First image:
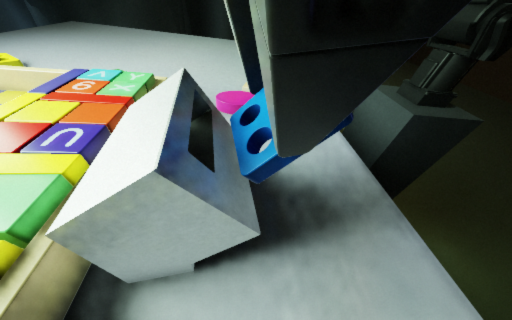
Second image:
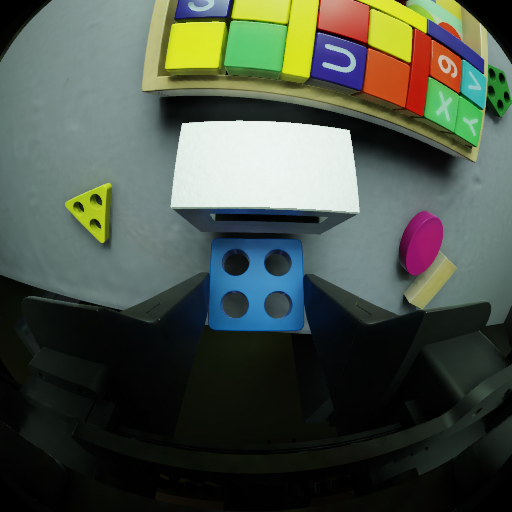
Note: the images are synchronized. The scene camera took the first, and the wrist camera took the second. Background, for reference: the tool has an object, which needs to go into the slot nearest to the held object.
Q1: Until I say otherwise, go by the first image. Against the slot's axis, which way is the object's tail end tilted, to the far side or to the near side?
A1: near side
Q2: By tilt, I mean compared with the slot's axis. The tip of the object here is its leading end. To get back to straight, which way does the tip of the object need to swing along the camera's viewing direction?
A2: Toward the camera
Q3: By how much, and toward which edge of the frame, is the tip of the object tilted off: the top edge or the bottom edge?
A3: 9° toward the bottom edge
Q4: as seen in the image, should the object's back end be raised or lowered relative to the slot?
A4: it should be lowered.
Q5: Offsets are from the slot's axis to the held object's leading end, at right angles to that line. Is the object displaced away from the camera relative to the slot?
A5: Yes
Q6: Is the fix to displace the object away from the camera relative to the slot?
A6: No
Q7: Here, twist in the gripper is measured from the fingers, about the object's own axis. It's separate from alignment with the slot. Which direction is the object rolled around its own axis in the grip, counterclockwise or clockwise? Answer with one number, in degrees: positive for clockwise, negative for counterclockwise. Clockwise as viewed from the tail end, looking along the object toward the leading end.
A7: 0
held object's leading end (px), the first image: (239, 147)
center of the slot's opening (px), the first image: (203, 123)
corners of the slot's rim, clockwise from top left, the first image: (194, 88), (211, 108), (214, 173), (187, 151)
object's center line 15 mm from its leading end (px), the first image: (264, 128)
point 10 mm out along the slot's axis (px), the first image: (221, 112)
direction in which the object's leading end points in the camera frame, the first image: [-0.77, 0.55, 0.32]
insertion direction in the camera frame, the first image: [-0.87, 0.46, 0.20]
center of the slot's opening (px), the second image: (268, 218)
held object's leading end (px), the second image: (256, 240)
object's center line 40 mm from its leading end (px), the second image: (256, 322)
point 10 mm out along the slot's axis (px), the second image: (268, 241)
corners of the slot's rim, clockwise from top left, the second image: (209, 213), (328, 217), (319, 223), (214, 220)
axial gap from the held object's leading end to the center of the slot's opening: 7.6 mm
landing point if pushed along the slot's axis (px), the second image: (257, 225)
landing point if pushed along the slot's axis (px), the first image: (226, 154)
